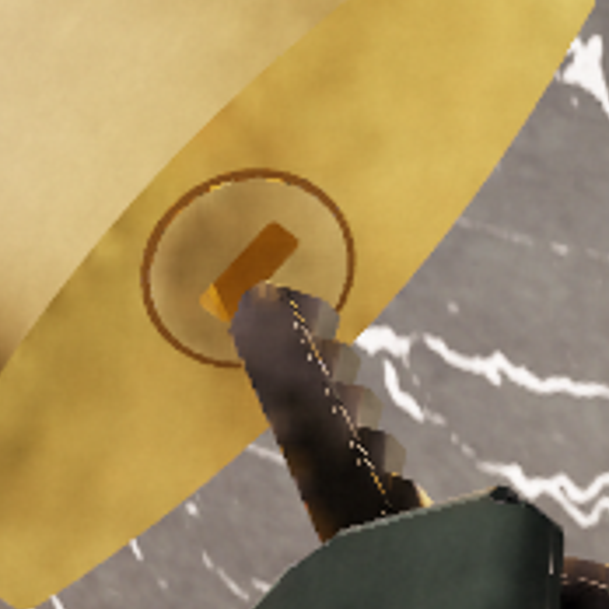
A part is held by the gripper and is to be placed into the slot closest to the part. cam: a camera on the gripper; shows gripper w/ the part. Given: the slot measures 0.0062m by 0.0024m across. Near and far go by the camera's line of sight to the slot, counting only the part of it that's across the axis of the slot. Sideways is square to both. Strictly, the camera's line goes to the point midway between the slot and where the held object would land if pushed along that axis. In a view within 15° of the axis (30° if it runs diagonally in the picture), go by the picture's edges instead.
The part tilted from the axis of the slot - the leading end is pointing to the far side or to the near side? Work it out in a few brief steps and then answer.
Leading end at (257, 298)
10 mm back along its center line: (315, 420)
If it were straight, that would be at (305, 388)
The difference has a component of 34.7 px to the far side
At about 18.24 px/mm, that's 34.7 / 18.24 = 1.9 mm
Its tail end leans asin(1.9 / 10) = 11° that way, so its leading end points to the near side
Answer: Near side
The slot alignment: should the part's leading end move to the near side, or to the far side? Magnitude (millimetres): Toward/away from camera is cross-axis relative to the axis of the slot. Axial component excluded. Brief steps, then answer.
Leading end at (257, 298), slot at (249, 271)
Gap along the axis ≈ 10.8 mm
Pushed straight in, it lands at (212, 211)
Its miss has a component of 70.9 px to the near side
Scale that way ≈ 16.48 px/mm
Offset = 70.9 / 16.48 = 4.3 mm
Answer: 4.3 mm to the far side
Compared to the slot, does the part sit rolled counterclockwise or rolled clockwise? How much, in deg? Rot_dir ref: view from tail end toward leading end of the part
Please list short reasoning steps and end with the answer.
Across its leading end, its midline runs from (230, 318) to (285, 277)
Matched to the slot, that would run from (234, 321) to (281, 274)
So it's rolled about 10° clockwise
Answer: 10° clockwise
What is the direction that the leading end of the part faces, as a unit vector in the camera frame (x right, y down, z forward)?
[-0.22, -0.51, 0.84]
